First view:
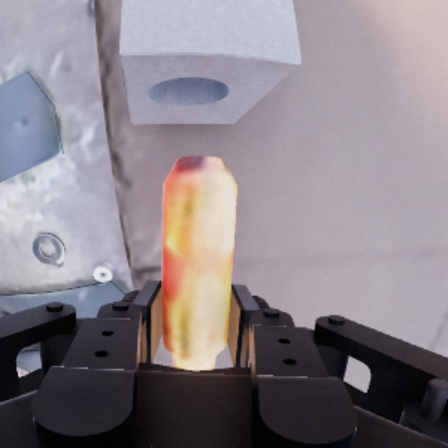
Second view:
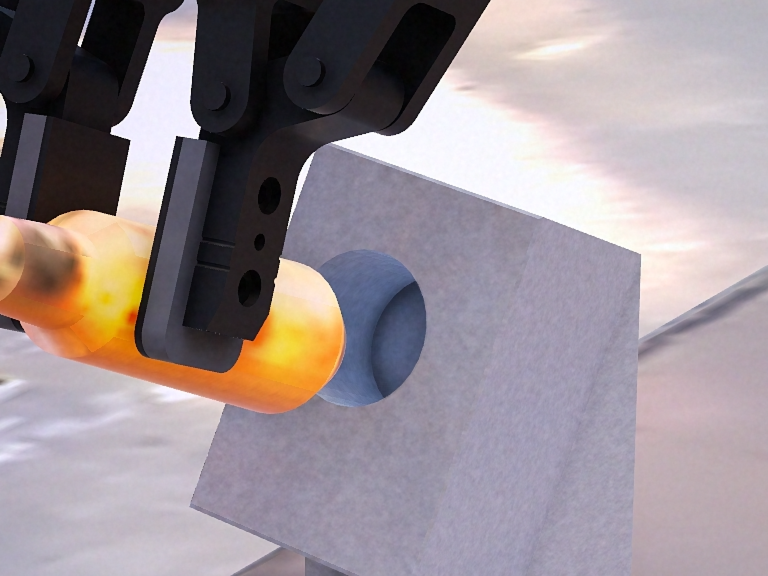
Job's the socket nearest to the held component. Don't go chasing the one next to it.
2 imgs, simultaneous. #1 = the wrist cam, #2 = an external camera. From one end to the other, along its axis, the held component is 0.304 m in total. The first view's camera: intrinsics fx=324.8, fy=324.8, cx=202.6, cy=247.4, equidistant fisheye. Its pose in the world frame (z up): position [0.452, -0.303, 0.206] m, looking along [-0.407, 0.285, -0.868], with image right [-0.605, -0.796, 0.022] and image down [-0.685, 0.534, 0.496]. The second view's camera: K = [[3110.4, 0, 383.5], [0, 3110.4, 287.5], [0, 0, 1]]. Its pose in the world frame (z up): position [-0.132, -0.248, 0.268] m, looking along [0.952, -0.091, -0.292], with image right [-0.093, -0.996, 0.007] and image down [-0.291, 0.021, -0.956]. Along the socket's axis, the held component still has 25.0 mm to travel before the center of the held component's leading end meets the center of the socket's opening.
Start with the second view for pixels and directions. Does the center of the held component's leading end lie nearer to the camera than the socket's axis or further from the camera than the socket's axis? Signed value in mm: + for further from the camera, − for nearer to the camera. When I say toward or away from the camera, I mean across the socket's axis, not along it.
-4.1
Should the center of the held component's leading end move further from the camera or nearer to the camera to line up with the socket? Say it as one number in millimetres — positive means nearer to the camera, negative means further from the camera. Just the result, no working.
-4.1
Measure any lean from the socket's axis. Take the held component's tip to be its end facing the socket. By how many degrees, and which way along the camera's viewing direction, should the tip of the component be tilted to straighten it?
4° away from the camera
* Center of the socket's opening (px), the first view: (188, 93)
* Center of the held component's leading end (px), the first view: (200, 159)
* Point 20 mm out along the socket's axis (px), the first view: (190, 144)
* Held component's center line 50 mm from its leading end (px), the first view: (195, 289)
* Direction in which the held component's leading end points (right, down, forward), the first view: [0.04, -0.99, -0.12]
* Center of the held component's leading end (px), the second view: (306, 344)
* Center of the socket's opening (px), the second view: (357, 327)
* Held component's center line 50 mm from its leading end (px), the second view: (150, 306)
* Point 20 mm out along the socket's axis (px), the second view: (308, 314)
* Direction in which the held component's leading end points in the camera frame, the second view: [0.53, 0.15, 0.84]
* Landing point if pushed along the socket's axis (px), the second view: (368, 359)
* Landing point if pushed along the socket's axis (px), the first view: (198, 97)
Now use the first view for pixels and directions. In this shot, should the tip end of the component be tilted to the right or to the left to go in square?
It should be tilted to the left.
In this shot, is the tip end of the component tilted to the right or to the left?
It's tilted to the right.
